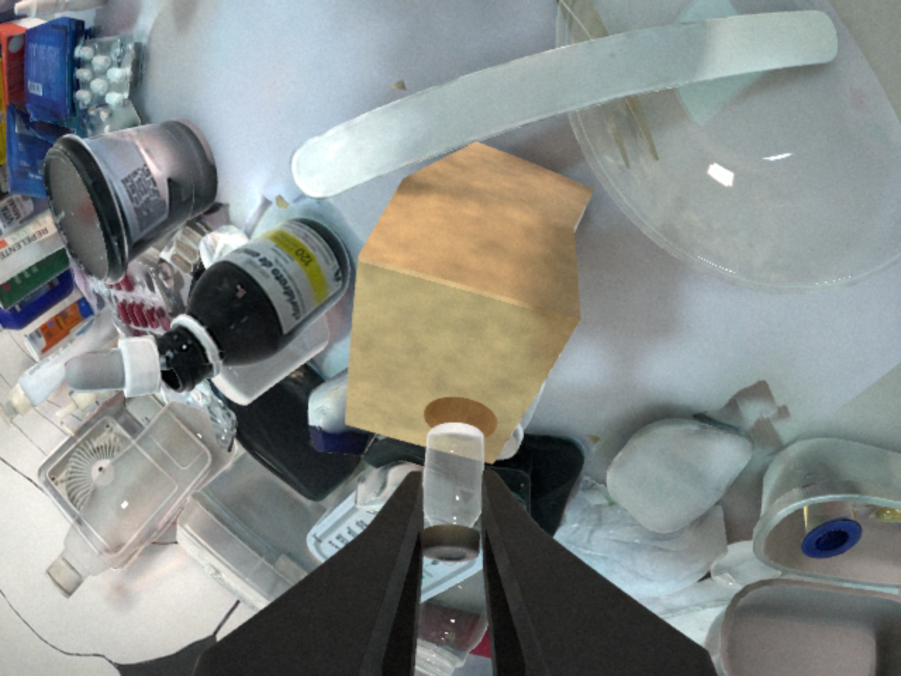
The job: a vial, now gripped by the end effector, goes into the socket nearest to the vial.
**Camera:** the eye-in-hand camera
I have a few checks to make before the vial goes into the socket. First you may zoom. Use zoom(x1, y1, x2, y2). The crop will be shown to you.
zoom(340, 350, 580, 590)
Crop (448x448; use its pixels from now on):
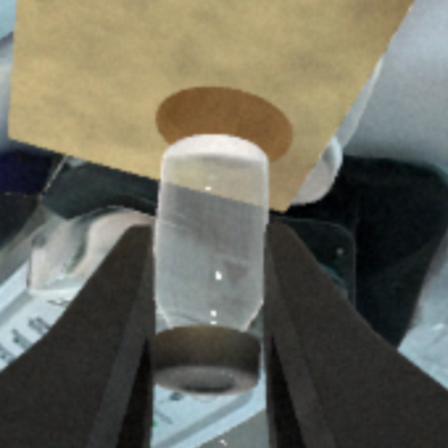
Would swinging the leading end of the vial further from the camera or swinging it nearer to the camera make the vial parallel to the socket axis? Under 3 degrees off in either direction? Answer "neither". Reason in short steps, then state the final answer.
Leading end at (215, 164)
30 mm back along its center line: (206, 351)
If it were straight, that would be at (179, 349)
The difference has a component of 0.9 px nearer to the camera
At about 2.49 px/mm, that's 0.9 / 2.49 = 0.4 mm
Its rear end leans asin(0.4 / 30) = 1° that way, so its leading end points further from the camera
=> neither
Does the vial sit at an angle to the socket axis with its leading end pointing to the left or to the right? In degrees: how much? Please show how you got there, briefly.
Leading end at (215, 164)
30 mm back along its center line: (206, 351)
If it were straight, that would be at (179, 349)
The difference has a component of 27.0 px to the right
At about 7.59 px/mm, that's 27.0 / 7.59 = 3.6 mm
Its rear end leans asin(3.6 / 30) = 7° that way, so its leading end points to the left
=> left, 7 degrees
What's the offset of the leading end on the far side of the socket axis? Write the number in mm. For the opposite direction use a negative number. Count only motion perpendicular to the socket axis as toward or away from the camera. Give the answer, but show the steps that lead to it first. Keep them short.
Leading end at (215, 164), socket at (223, 129)
Gap along the axis ≈ 6.4 mm
Pushed straight in, it lands at (222, 129)
Its miss has a component of 0.5 px further from the camera
Scale that way ≈ 3.65 px/mm
Offset = 0.5 / 3.65 = 0.1 mm
=> 0.1
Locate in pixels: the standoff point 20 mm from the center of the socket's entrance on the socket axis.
(202, 243)
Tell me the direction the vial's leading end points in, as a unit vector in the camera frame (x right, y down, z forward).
[0.05, -0.71, 0.71]
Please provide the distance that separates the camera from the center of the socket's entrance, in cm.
13.4 cm
